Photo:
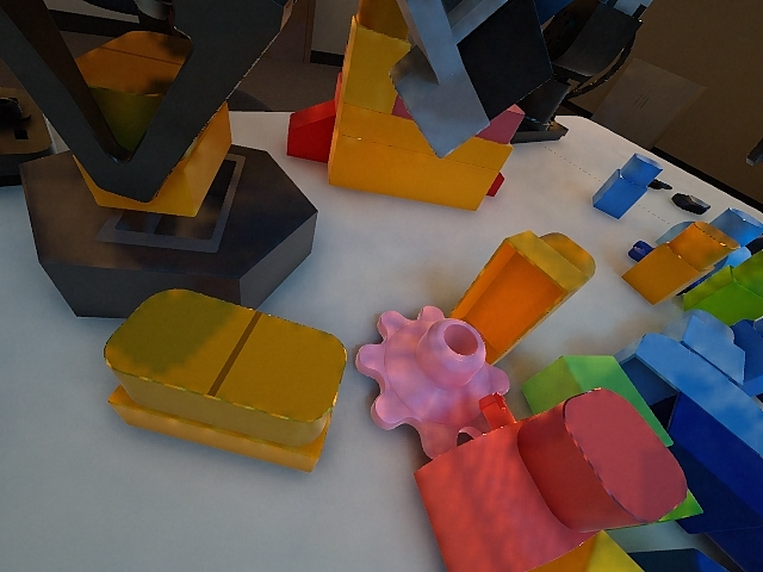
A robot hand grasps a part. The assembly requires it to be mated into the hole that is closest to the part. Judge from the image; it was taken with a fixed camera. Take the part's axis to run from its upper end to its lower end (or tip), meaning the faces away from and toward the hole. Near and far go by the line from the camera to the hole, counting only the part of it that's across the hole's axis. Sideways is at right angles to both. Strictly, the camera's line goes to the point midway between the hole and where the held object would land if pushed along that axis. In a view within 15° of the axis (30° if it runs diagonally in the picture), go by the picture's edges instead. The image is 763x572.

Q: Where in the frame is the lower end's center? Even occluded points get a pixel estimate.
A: [177, 168]

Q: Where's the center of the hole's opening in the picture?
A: [186, 189]

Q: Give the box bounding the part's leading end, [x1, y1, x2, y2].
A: [96, 129, 232, 217]

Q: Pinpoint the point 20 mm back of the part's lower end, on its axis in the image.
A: [163, 118]

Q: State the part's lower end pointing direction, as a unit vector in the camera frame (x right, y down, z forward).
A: [-0.23, 0.65, 0.72]

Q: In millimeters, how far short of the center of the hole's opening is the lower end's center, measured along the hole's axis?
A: 9 mm

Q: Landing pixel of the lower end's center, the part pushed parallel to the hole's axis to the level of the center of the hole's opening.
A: [180, 187]

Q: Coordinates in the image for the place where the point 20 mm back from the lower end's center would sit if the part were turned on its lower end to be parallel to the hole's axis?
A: [167, 119]

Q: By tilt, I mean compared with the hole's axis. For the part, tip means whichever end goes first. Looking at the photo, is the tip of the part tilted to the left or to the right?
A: To the right.

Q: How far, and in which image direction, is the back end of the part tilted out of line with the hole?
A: 3.1° to the left

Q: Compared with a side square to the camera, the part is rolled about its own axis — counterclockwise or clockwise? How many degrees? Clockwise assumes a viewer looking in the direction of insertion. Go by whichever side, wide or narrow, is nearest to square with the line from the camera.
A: 23.7 degrees clockwise

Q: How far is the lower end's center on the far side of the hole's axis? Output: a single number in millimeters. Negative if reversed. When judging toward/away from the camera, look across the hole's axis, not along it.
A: 1

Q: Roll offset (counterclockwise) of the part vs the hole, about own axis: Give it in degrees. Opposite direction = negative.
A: -2.6

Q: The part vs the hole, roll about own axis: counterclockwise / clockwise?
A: clockwise
